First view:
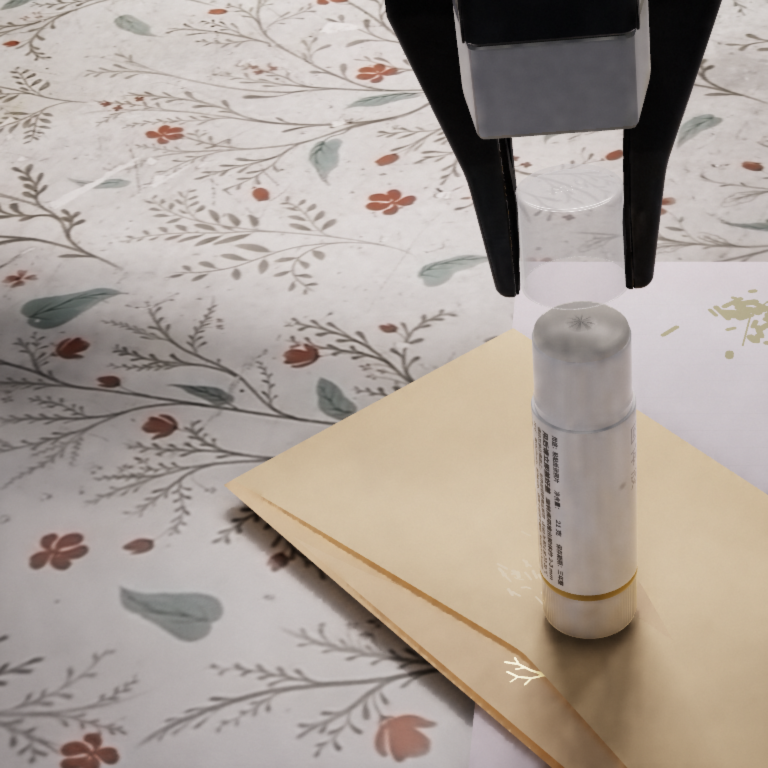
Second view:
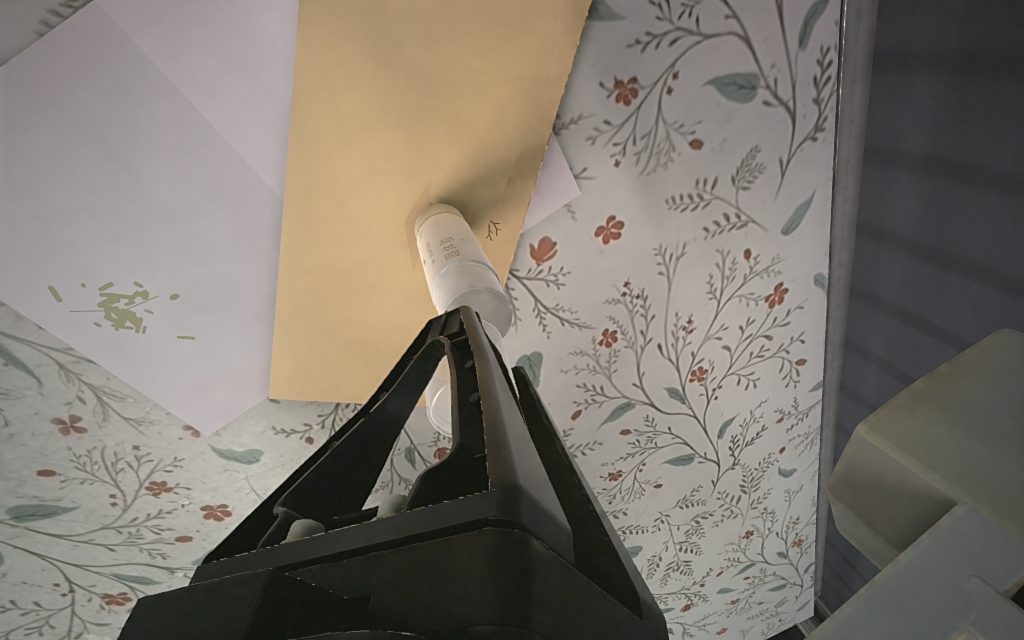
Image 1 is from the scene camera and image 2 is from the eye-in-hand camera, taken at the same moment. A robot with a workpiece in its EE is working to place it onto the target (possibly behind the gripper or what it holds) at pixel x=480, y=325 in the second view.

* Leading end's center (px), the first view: (575, 282)
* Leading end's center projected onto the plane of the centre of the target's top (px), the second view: (459, 342)
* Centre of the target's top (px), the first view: (581, 321)
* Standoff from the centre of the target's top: 5.0 mm

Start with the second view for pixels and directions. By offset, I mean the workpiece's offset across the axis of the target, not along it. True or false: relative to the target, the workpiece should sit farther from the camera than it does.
False

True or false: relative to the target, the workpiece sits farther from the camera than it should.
True
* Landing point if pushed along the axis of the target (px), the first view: (576, 299)
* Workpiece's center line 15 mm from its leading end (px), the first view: (571, 226)
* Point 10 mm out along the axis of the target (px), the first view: (579, 286)

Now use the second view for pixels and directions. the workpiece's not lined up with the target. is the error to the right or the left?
to the left
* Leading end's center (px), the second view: (462, 351)
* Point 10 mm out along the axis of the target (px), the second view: (487, 341)

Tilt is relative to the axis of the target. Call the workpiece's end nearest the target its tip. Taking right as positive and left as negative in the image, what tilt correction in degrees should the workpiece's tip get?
-4°

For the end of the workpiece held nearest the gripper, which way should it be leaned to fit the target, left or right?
right
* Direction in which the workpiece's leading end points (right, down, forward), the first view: [0.11, 0.84, 0.52]
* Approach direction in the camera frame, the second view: [-0.27, -0.50, 0.83]

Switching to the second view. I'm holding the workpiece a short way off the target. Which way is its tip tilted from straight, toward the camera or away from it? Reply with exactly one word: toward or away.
toward

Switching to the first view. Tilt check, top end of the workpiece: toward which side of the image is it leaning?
Left

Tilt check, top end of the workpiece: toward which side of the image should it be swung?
Right
